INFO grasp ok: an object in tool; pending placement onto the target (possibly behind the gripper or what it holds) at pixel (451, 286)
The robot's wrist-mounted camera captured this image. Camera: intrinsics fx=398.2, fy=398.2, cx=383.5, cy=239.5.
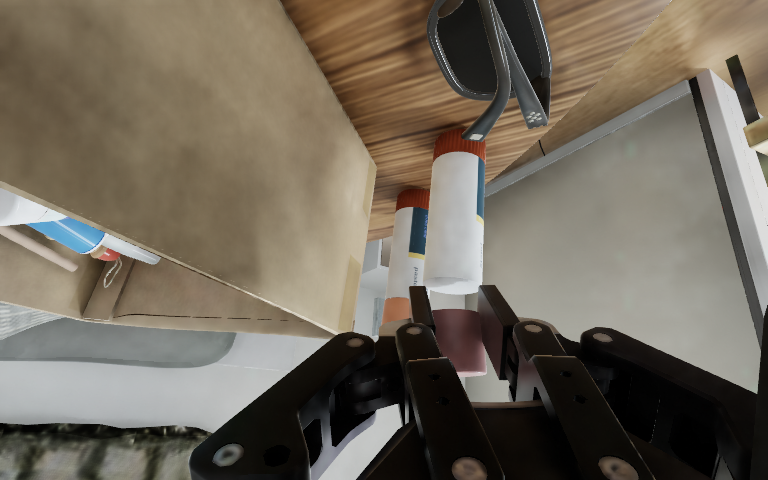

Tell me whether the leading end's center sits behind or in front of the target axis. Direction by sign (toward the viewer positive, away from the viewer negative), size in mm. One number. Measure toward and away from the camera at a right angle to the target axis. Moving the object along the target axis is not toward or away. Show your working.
Leading end at (449, 316), target at (451, 286)
Gap along the axis ≈ 14.3 mm
Pushed straight on, it lands at (451, 284)
Its miss has a component of 1.7 px toward the viewer
Scale that way ≈ 0.64 px/mm
Offset = 1.7 / 0.64 = 2.7 mm
Answer: 2.7
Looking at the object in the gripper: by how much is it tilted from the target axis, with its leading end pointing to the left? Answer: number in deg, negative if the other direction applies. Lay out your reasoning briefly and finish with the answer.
Leading end at (449, 316)
10 mm back along its center line: (450, 339)
If it were straight, that would be at (448, 339)
The difference has a component of 2.4 px to the right
At about 2.37 px/mm, that's 2.4 / 2.37 = 1.0 mm
Its back end leans asin(1.0 / 10) = 6° that way, so its leading end points to the left
Answer: 6
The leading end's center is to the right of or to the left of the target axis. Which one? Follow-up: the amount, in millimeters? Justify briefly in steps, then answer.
Leading end at (449, 316), target at (451, 286)
Gap along the axis ≈ 14.3 mm
Pushed straight on, it lands at (451, 284)
Its miss has a component of 0.1 px to the left
Scale that way ≈ 2.23 px/mm
Offset = 0.1 / 2.23 = 0.0 mm
Answer: 0.0 mm
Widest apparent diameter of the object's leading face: 64 px
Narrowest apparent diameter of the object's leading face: 14 px
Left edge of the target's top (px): (422, 284)
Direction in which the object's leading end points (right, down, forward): [0.02, -0.92, 0.39]
